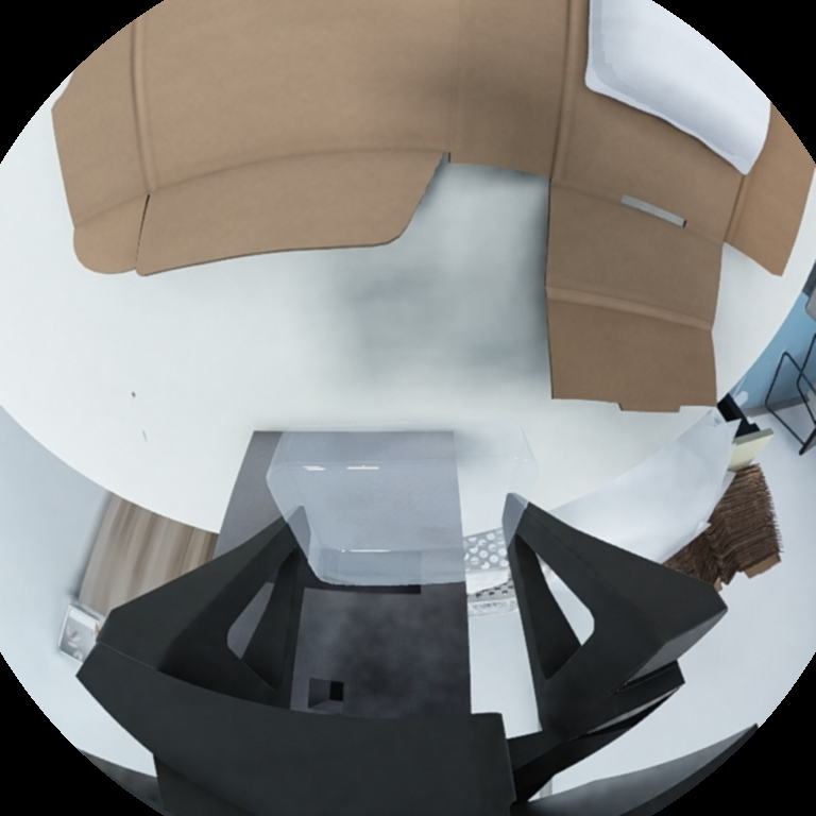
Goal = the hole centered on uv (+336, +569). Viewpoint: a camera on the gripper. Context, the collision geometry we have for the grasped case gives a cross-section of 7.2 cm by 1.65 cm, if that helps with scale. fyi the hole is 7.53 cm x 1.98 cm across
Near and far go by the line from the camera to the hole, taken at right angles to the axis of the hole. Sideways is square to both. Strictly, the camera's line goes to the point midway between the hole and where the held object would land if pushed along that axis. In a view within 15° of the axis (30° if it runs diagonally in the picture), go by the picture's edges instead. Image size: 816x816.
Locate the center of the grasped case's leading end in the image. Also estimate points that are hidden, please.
[407, 567]
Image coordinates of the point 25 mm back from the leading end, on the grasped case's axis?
[405, 537]
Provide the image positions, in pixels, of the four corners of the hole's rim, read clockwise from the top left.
[263, 542], [422, 551], [422, 594], [255, 580]
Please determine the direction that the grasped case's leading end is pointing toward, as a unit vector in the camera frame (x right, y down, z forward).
[0.02, 0.80, 0.60]
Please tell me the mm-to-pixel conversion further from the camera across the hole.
2.1
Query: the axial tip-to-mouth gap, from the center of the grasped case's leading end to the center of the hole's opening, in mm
6.3
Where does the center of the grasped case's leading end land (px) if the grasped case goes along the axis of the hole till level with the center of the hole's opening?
[408, 571]
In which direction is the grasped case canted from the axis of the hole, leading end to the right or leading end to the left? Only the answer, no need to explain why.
left
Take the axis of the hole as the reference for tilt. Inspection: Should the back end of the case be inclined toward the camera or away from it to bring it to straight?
The back end should be inclined 9° toward the camera.
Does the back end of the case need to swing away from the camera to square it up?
No
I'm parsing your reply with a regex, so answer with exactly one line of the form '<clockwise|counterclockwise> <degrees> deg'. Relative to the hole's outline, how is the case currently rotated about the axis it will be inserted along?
counterclockwise 2 deg
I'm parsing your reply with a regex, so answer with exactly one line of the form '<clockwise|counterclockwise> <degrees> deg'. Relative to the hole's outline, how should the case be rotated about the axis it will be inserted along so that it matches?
clockwise 2 deg
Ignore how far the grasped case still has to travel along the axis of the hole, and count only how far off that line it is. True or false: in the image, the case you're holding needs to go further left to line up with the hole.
True
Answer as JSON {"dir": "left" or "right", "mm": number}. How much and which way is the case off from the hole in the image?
{"dir": "right", "mm": 28.4}
